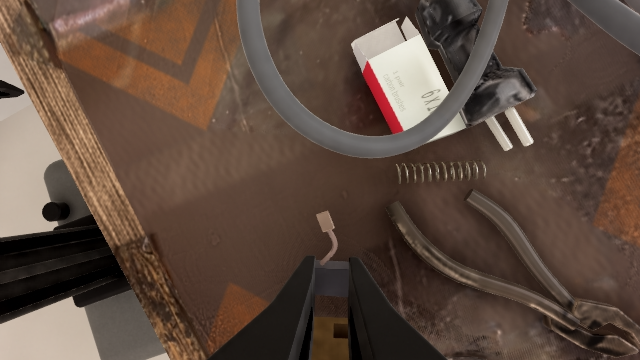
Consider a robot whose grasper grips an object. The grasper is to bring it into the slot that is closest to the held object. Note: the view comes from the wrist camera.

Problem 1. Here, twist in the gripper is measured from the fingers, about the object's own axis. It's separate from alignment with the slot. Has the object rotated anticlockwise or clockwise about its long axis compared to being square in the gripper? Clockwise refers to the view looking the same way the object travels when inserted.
clockwise
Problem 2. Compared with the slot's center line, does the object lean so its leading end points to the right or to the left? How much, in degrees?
1 degree right
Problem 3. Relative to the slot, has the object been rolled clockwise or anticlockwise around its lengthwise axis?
clockwise
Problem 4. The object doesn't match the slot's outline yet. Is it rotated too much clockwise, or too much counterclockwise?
It's rotated too much clockwise.
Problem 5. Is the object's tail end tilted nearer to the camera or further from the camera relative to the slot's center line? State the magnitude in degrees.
4 degrees further
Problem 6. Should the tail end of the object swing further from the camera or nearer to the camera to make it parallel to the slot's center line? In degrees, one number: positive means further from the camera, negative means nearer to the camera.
-4
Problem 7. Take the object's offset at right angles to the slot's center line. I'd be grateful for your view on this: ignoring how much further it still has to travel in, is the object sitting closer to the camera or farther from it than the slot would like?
closer
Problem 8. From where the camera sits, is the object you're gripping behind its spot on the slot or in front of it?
In front
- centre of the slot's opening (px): [352, 331]
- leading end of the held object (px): [331, 292]
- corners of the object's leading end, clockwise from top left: [314, 286], [351, 288], [350, 297], [311, 295]
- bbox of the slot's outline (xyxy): [332, 323, 373, 339]
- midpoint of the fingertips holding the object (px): [331, 271]
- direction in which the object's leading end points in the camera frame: [0.02, 0.96, 0.29]
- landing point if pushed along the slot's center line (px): [331, 356]
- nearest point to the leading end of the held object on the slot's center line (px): [354, 270]
